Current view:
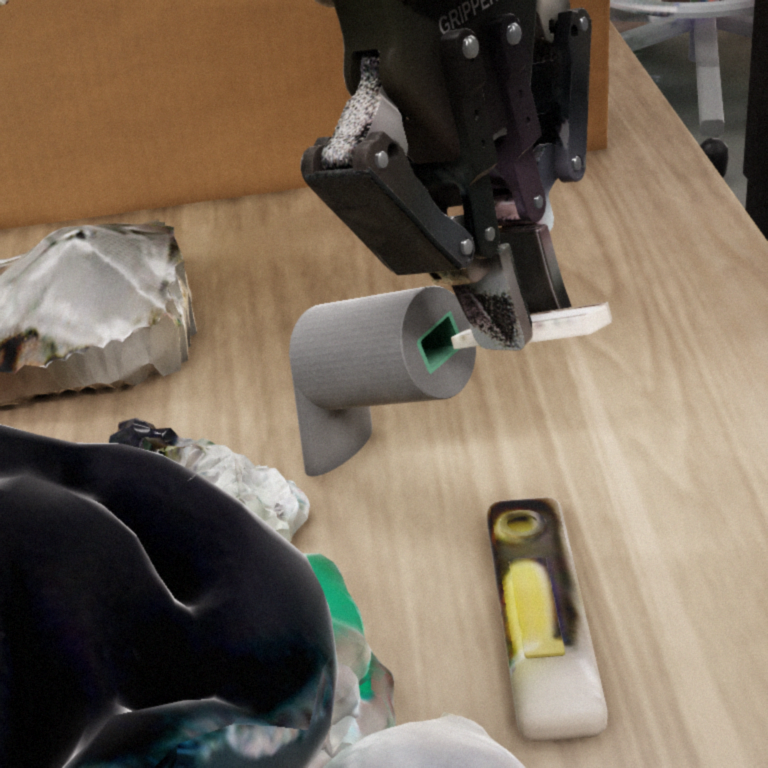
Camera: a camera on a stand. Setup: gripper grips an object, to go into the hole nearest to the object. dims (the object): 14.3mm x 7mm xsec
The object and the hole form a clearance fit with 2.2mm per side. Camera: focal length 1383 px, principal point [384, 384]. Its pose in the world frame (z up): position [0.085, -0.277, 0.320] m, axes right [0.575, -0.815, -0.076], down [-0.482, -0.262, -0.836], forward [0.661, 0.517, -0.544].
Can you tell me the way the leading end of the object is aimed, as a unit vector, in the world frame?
[-0.01, 0.92, -0.39]
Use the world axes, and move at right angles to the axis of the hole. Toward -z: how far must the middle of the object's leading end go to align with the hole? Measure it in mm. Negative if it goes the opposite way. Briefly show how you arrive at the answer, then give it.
Move toward the bottom of the picture ≈ 0.2 mm, along [-0.39, -0.35, -0.85]
Move away from the viewer ≈ -2.9 mm, along [0.92, -0.15, -0.36]
z: 0.2 × -0.85 + -2.9 × -0.36 = 0.9 mm
Final answer: -0.9
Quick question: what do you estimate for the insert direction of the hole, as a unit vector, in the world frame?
[0.00, 0.92, -0.38]
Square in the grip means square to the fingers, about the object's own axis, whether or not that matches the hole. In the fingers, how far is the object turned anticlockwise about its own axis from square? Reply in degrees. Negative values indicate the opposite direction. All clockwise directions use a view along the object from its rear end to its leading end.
-13
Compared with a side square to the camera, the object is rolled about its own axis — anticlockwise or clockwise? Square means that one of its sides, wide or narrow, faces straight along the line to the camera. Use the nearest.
anticlockwise
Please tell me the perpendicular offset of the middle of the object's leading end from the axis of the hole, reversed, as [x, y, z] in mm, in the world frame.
[-2.8, 0.3, 0.8]
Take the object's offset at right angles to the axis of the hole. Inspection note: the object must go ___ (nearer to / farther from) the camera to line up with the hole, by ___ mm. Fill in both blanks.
Nearer to, 2.9 mm
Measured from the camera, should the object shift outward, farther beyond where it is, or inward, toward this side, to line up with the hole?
Inward
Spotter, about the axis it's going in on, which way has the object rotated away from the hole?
Clockwise
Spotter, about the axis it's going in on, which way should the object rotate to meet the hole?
Counterclockwise
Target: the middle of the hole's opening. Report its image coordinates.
[440, 342]
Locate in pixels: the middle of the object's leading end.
[461, 338]
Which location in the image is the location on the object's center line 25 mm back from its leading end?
[517, 330]
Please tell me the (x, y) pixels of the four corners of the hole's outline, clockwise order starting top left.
[419, 340], [448, 315], [460, 344], [431, 369]
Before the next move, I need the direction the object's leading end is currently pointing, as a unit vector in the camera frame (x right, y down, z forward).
[-0.73, 0.09, 0.68]
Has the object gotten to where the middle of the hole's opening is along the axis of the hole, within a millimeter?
no
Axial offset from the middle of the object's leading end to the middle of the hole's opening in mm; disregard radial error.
7.5 mm
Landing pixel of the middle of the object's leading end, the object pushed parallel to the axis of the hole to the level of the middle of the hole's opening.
[445, 340]
